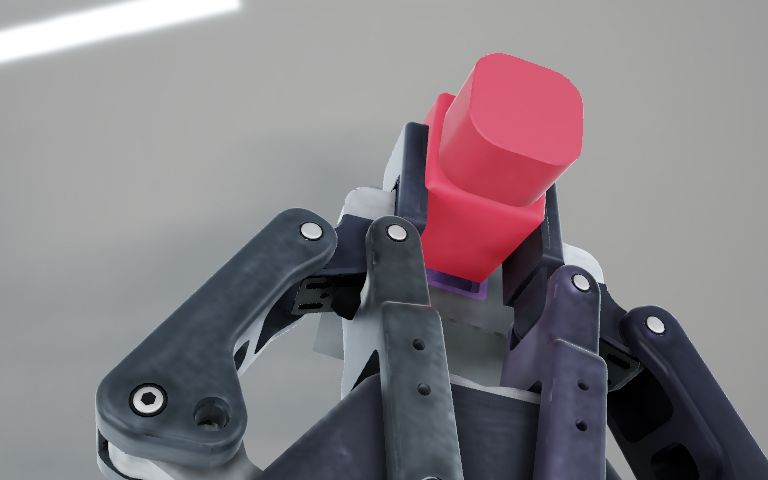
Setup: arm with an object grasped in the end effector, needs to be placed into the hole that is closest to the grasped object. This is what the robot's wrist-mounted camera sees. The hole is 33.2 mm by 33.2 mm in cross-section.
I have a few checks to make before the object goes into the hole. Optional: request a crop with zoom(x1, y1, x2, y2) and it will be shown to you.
zoom(230, 0, 610, 380)
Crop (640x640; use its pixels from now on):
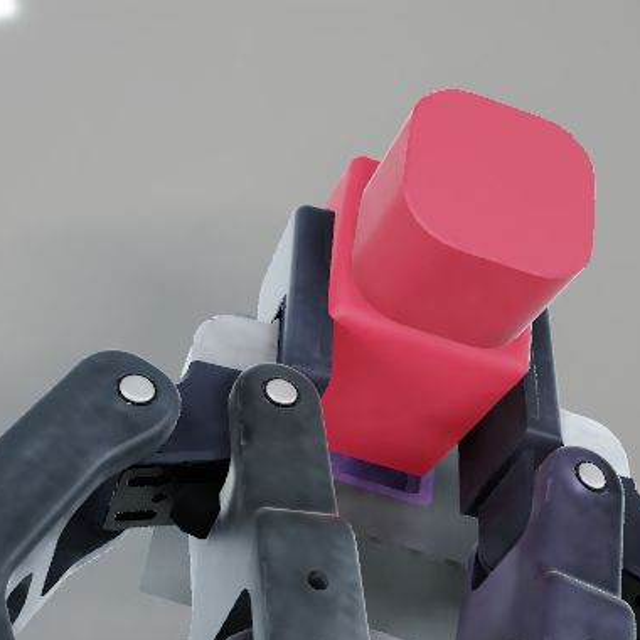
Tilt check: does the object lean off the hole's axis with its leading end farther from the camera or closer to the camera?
farther
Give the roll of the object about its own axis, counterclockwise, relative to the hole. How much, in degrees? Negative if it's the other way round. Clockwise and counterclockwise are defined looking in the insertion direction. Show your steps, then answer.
Across its leading end, its midline runs from (268, 351) to (434, 401)
Matched to the hole, that would run from (270, 340) to (432, 411)
So it's rolled about 8° counterclockwise
Final answer: 8
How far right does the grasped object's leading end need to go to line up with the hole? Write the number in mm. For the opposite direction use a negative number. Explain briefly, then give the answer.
Leading end at (352, 376), hole at (337, 414)
Gap along the axis ≈ 8.3 mm
Pushed straight in, it lands at (340, 413)
Its miss has a component of 2.4 px right
Scale that way ≈ 5.51 px/mm
Offset = 2.4 / 5.51 = 0.4 mm
Final answer: -0.4
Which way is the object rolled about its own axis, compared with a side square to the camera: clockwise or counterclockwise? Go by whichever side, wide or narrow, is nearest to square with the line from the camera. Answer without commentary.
counterclockwise
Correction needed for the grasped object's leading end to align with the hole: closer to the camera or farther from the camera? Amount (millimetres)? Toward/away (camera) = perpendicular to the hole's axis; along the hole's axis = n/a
0.6 mm closer
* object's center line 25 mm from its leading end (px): (408, 304)
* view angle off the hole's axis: 56 deg
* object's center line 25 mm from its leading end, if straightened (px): (393, 255)
